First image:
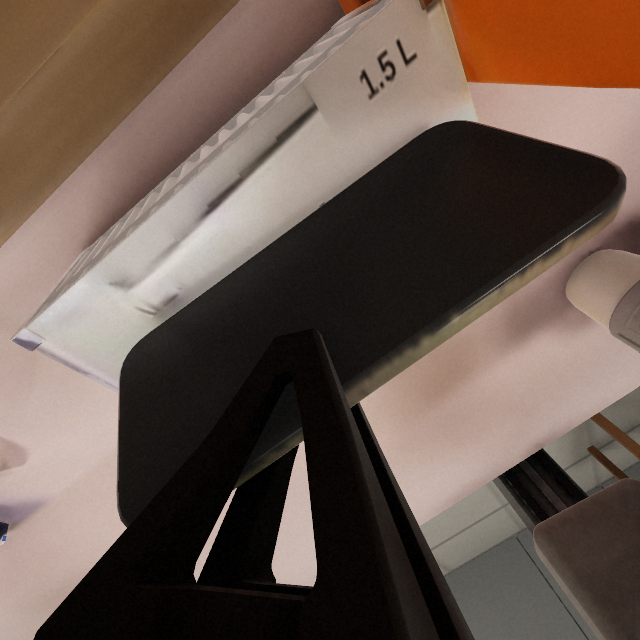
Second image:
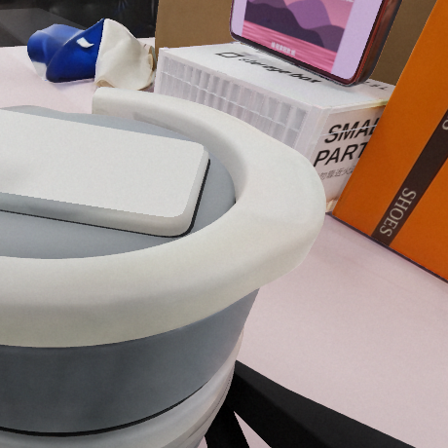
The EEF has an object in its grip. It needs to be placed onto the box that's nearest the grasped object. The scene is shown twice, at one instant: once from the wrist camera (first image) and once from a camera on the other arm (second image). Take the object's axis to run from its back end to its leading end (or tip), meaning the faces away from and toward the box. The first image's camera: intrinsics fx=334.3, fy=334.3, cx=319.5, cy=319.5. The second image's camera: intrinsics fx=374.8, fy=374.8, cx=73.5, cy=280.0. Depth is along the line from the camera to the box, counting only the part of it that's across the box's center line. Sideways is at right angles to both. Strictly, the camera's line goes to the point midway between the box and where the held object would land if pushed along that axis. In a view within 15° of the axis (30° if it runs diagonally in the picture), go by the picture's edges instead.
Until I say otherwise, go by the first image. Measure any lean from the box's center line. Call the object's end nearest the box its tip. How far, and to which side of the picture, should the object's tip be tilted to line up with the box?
5.0° to the right
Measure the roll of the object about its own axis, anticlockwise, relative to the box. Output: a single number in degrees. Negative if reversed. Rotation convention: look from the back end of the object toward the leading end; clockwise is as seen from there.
-4.8
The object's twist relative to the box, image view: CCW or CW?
CW
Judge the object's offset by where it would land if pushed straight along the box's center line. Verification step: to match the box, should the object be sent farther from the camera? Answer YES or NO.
YES
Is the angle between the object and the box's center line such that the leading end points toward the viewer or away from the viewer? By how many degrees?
Toward, 9.5°
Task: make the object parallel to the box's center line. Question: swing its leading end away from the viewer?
Yes
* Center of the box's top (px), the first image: [281, 263]
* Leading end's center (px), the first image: [284, 243]
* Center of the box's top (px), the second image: [268, 67]
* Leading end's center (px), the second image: [285, 59]
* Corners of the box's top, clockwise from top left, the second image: [159, 49], [235, 42], [424, 93], [322, 109]
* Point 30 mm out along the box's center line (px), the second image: [280, 26]
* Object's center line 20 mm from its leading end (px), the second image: [291, 33]
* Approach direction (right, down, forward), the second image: [0.00, 0.75, 0.67]
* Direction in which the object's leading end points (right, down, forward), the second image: [0.16, 0.66, 0.73]
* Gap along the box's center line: 6.6 mm
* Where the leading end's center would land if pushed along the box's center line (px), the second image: [282, 68]
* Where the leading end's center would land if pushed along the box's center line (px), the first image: [281, 238]
